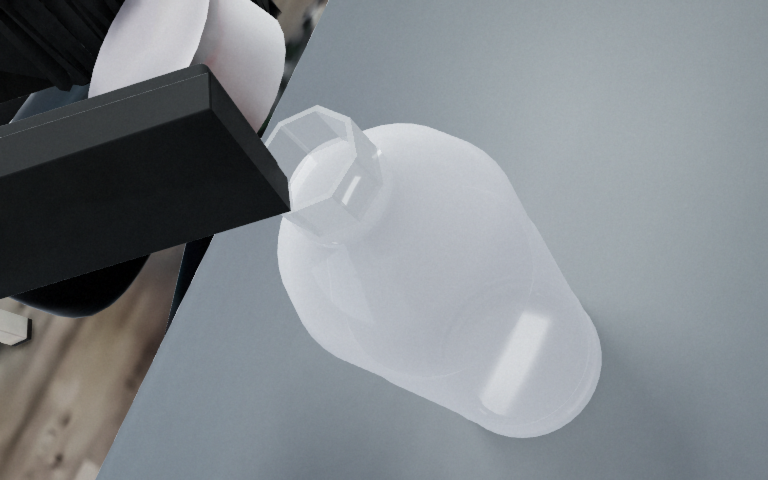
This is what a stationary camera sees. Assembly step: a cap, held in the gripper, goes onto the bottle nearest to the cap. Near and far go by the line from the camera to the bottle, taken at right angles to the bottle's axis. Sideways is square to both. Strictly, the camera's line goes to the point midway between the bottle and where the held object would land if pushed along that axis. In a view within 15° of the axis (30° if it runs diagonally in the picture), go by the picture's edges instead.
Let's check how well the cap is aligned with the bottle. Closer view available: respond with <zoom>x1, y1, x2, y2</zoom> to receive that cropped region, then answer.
<zoom>90, 0, 440, 350</zoom>
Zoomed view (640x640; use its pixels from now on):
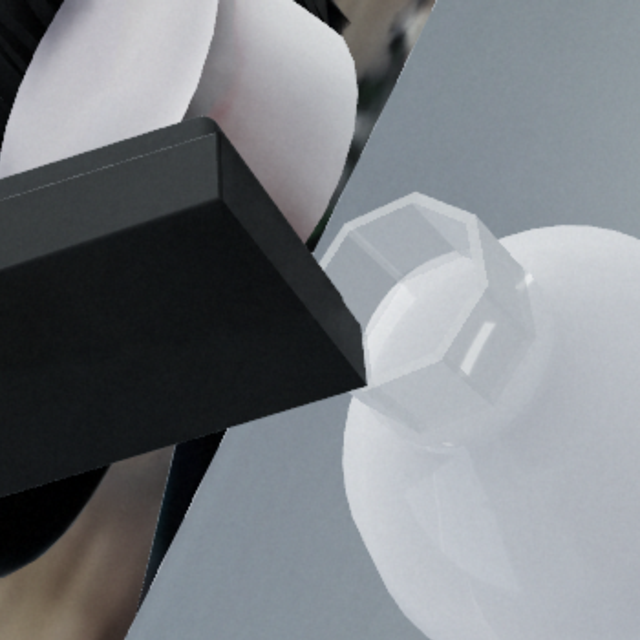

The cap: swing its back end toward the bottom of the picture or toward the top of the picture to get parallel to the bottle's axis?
up

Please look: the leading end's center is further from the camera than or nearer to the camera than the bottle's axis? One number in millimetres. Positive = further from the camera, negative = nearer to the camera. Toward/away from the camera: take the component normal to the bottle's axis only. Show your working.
Leading end at (248, 166), bottle at (390, 288)
Gap along the axis ≈ 28.3 mm
Pushed straight on, it lands at (394, 300)
Its miss has a component of 10.7 px nearer to the camera
Scale that way ≈ 6.25 px/mm
Offset = 10.7 / 6.25 = 1.7 mm
Answer: -1.7

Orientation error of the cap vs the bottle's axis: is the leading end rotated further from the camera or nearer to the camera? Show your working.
If it were straight, the cap would be seen about 52° from end-on
It's seen about 61° from end-on
Its back end leans 61 - 52 = 9° further from the camera, so its leading end points nearer to the camera
Answer: nearer
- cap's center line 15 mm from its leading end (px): (114, 94)
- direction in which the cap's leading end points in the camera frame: [0.64, 0.28, 0.72]
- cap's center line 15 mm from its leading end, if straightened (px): (145, 73)
